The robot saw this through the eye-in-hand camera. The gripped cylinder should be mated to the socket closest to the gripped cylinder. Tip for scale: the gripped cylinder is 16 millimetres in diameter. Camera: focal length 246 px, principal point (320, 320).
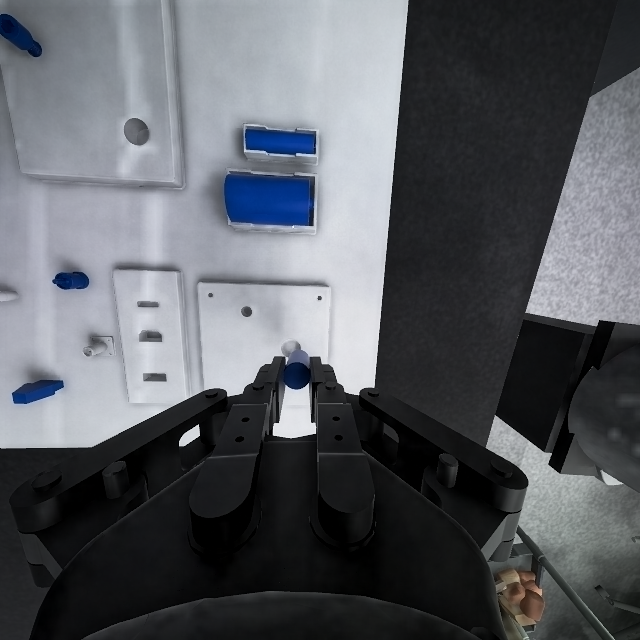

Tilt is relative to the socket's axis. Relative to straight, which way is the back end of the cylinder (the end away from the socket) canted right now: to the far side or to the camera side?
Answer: Camera side
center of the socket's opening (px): (290, 348)
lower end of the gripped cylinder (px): (299, 359)
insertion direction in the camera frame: [-0.06, -0.20, 0.98]
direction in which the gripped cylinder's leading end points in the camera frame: [-0.06, -0.03, 1.00]
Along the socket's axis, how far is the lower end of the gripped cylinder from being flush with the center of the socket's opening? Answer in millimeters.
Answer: Unclear at this size: roughly 16 to 39 mm. A closer look would help.
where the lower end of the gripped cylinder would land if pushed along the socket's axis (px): (299, 348)
